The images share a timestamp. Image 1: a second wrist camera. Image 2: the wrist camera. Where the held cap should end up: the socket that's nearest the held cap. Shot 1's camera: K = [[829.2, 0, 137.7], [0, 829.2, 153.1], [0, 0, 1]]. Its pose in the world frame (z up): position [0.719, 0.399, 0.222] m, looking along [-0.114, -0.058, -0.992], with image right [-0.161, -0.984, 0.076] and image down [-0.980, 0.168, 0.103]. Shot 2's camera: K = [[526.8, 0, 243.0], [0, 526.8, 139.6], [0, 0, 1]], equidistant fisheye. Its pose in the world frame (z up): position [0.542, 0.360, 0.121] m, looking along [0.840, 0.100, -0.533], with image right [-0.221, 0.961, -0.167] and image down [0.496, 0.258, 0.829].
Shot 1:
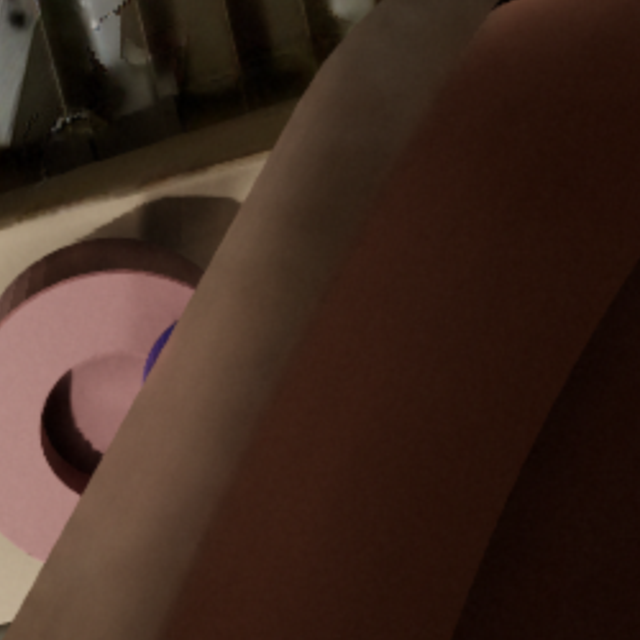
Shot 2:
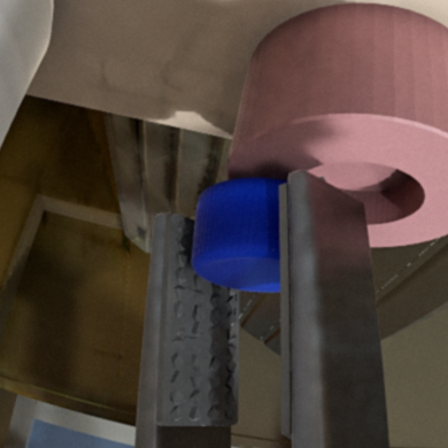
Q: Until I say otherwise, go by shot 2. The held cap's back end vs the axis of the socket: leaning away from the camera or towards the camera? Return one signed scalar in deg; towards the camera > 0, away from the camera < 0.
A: -1.3
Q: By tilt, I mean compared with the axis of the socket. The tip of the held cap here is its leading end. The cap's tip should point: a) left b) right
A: b
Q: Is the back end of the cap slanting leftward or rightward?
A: It slants rightward.
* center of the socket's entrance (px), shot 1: x=119, y=428
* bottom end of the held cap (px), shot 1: x=222, y=384
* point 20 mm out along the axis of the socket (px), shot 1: x=126, y=476
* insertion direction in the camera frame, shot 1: [-0.08, -0.10, 0.99]
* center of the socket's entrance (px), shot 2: x=358, y=196
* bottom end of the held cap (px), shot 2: x=262, y=208
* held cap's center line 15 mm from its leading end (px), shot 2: x=259, y=267
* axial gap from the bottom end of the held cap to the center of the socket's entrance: 5.5 mm
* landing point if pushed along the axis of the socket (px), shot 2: x=266, y=188
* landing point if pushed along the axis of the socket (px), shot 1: x=217, y=374
